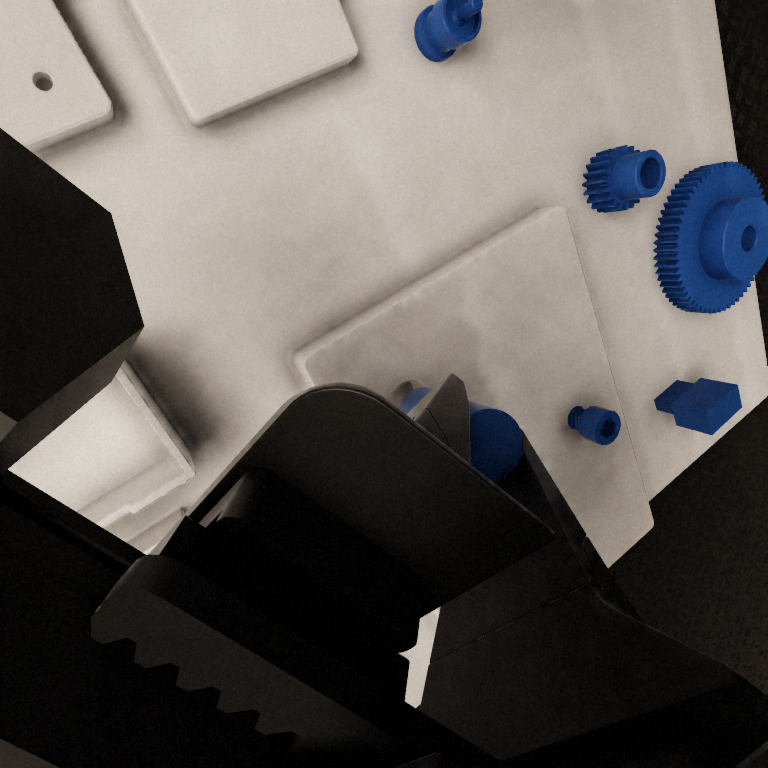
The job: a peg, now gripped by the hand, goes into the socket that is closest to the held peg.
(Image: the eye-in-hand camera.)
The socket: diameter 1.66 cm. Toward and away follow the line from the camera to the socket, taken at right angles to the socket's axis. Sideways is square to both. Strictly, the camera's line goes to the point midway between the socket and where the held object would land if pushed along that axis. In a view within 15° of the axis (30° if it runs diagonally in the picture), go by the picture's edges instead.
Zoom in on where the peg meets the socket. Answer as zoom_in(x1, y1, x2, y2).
zoom_in(350, 300, 590, 540)
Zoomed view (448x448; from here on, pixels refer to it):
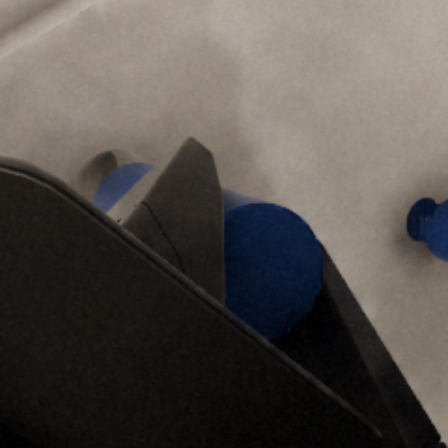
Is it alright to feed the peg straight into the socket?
Not yet. Tilt the peg's back end 15° to the far side, pivoting on its leading end. Then slide it straight in.
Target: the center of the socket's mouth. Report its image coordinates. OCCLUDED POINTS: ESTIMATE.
[114, 198]
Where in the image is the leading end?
[137, 211]
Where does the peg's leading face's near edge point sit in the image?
[94, 190]
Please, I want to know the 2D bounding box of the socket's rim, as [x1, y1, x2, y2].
[70, 150, 157, 246]
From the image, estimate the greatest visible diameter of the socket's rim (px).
99 px
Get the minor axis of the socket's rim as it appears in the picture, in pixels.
83 px
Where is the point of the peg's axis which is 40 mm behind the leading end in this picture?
[229, 257]
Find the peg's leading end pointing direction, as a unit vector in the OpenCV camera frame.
[-0.21, -0.09, 0.97]
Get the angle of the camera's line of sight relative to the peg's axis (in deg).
18°
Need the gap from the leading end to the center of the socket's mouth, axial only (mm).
7.5 mm
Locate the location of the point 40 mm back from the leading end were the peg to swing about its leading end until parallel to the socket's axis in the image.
[296, 287]
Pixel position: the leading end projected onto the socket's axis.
[137, 209]
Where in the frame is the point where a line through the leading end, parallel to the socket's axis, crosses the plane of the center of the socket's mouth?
[115, 200]
